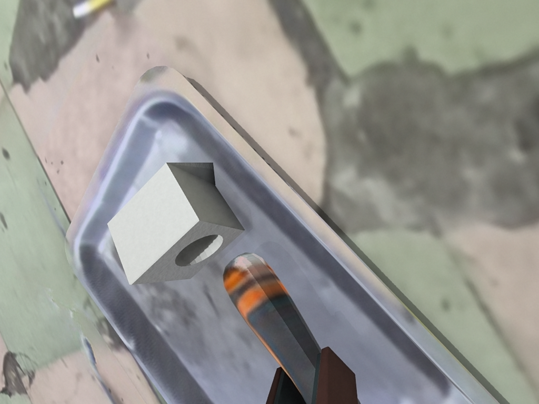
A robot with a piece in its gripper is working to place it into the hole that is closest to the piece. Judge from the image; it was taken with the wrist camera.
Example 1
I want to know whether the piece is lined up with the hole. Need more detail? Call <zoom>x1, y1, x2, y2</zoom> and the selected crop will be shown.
<zoom>120, 114, 410, 404</zoom>
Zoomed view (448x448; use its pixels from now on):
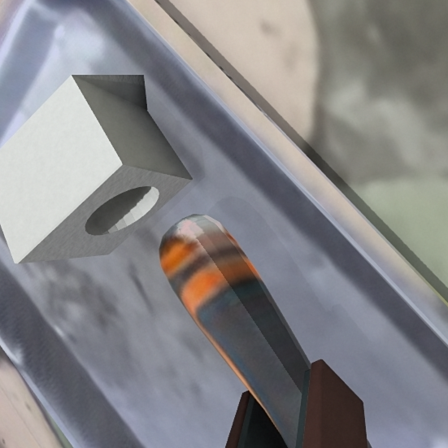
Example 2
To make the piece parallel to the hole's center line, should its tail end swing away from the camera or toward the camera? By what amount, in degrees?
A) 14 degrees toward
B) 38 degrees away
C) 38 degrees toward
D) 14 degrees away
A
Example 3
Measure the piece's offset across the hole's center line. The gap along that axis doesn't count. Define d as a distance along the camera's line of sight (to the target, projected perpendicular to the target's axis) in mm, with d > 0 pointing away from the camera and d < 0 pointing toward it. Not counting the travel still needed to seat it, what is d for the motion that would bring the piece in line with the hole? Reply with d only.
3.5
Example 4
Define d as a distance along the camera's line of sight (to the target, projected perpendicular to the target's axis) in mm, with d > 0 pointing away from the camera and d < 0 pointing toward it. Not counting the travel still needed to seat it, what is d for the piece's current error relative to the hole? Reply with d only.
-3.5
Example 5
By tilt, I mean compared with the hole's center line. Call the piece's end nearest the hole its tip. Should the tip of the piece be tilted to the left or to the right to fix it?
The tip should be tilted to the right.
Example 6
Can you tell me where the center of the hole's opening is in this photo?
[123, 211]
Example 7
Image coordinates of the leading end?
[176, 223]
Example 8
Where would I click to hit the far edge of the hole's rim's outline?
[132, 223]
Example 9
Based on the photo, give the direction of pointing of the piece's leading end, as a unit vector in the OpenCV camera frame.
[-0.59, -0.79, 0.18]
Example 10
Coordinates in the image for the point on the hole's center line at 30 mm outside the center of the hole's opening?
[161, 280]
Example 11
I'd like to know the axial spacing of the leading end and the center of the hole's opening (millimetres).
16.4 mm
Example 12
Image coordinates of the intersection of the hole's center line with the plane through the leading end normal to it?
[143, 247]
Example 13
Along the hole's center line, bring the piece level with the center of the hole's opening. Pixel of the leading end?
[155, 188]
